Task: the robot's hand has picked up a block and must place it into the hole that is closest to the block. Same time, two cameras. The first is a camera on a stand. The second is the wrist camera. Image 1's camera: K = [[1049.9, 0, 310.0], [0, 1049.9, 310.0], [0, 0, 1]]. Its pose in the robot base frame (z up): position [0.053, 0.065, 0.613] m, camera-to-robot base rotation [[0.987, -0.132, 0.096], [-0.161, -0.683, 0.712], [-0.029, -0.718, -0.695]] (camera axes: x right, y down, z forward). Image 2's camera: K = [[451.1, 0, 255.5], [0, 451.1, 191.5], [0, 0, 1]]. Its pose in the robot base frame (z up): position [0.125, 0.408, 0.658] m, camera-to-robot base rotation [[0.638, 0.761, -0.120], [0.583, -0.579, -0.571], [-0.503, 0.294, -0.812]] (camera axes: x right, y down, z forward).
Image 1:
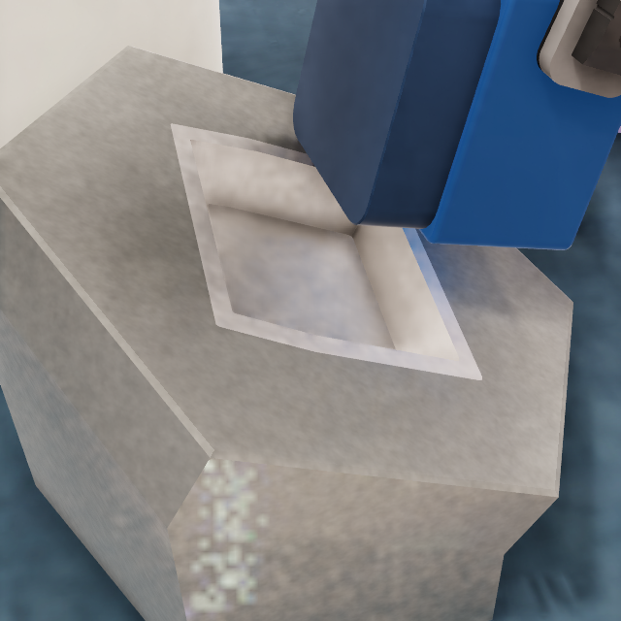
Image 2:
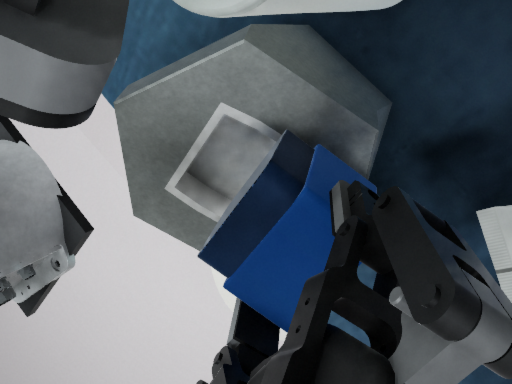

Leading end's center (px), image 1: [419, 186]
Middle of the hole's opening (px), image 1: [319, 243]
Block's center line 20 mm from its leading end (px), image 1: [441, 115]
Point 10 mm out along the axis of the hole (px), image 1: [337, 212]
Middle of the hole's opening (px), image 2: [241, 179]
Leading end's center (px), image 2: [297, 197]
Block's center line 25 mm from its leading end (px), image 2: [291, 217]
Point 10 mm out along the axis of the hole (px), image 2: [237, 189]
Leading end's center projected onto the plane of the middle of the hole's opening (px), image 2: [299, 184]
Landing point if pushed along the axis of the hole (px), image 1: [397, 220]
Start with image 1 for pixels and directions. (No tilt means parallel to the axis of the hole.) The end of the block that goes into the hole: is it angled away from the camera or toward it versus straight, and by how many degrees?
Toward the camera, 3°
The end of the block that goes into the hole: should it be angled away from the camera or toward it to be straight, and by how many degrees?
Away from the camera, 3°
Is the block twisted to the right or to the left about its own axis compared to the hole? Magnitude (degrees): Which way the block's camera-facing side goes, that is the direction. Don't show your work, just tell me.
0°
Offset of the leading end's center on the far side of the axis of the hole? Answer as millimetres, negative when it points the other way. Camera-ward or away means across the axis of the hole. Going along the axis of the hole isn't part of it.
+31
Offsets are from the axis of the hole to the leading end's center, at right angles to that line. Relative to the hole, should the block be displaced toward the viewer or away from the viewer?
Toward the viewer
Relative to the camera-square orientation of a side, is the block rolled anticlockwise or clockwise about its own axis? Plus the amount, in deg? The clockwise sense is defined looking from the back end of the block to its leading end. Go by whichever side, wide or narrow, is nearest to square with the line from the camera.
29° anticlockwise
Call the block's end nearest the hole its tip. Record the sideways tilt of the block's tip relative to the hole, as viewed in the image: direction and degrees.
Right, 14°
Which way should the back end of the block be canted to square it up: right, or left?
It should be canted right.
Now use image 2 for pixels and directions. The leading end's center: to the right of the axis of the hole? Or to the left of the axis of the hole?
Right
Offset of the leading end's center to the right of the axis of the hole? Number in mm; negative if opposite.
+34
